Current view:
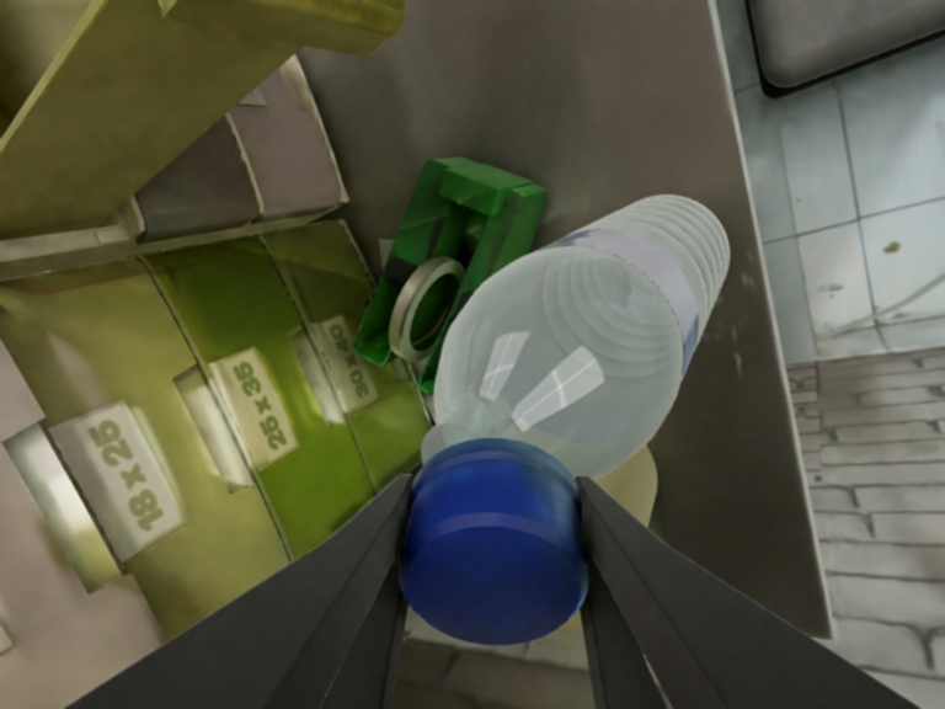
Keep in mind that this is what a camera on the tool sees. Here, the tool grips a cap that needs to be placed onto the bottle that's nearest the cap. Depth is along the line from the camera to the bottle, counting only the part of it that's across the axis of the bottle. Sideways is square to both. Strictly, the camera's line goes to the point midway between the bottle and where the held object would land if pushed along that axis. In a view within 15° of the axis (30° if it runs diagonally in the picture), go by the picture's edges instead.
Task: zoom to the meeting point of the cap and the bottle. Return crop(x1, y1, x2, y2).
crop(240, 140, 780, 680)
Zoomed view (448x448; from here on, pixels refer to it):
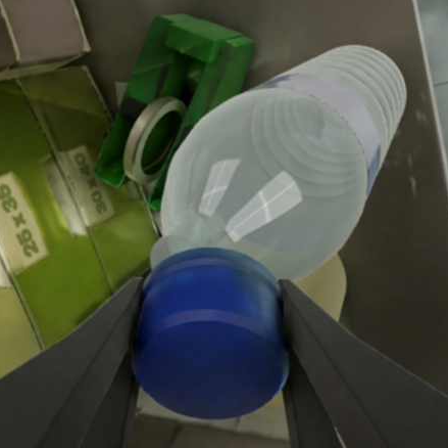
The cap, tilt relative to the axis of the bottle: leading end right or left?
left
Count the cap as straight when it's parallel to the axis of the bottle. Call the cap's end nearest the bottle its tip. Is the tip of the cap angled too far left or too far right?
Too far left
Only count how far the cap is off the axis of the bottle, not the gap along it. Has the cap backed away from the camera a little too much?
No
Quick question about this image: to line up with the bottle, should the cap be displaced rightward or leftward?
It should be displaced leftward.
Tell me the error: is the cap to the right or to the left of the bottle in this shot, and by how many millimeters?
To the right, 12.1 millimeters
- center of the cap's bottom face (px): (211, 304)
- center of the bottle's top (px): (182, 271)
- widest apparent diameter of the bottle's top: 80 px
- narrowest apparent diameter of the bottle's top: 56 px
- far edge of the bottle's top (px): (165, 292)
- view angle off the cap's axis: 44.0°
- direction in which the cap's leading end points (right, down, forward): [0.06, -0.46, 0.88]
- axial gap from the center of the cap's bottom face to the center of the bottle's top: 24.0 mm
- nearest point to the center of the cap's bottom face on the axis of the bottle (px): (140, 315)
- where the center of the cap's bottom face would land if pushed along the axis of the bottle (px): (247, 257)
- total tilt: 25.9°
